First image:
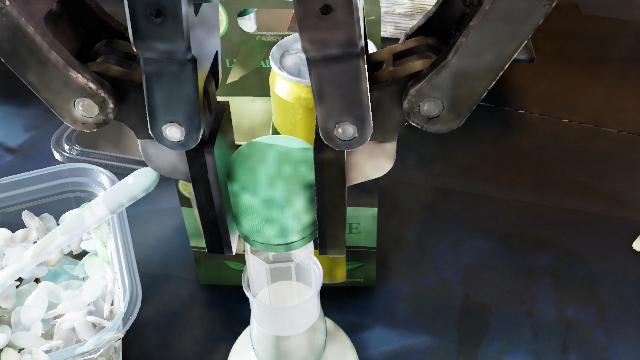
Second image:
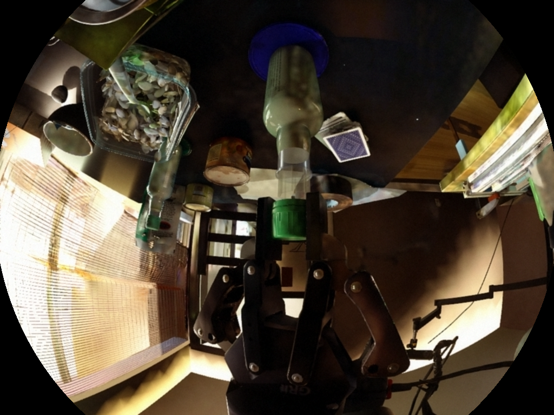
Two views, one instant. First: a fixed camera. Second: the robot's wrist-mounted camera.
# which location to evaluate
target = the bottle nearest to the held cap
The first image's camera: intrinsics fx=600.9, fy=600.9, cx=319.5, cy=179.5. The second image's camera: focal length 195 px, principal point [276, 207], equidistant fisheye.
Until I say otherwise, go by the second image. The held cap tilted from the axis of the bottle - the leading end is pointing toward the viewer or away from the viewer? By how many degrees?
3 degrees toward

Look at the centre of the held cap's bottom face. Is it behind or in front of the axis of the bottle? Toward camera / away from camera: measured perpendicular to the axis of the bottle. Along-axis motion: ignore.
In front

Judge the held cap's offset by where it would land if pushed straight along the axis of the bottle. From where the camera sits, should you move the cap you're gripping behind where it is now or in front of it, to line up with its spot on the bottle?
Behind
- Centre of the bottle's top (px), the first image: [279, 241]
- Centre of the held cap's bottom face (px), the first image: [280, 218]
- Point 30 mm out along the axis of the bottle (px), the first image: [270, 159]
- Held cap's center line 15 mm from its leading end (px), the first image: [275, 180]
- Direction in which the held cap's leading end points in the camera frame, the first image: [0.04, 0.72, 0.69]
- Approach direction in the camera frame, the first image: [0.03, 0.76, 0.65]
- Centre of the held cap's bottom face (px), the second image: [293, 204]
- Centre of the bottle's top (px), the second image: [293, 196]
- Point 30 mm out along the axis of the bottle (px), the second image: [293, 244]
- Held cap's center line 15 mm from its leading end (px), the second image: [293, 228]
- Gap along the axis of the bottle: 6.1 mm
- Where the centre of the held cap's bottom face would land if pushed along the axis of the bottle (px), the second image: [293, 194]
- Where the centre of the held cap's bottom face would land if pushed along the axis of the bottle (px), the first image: [282, 234]

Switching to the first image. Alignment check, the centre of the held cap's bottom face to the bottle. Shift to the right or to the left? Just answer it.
Left

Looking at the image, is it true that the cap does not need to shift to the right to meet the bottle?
Yes
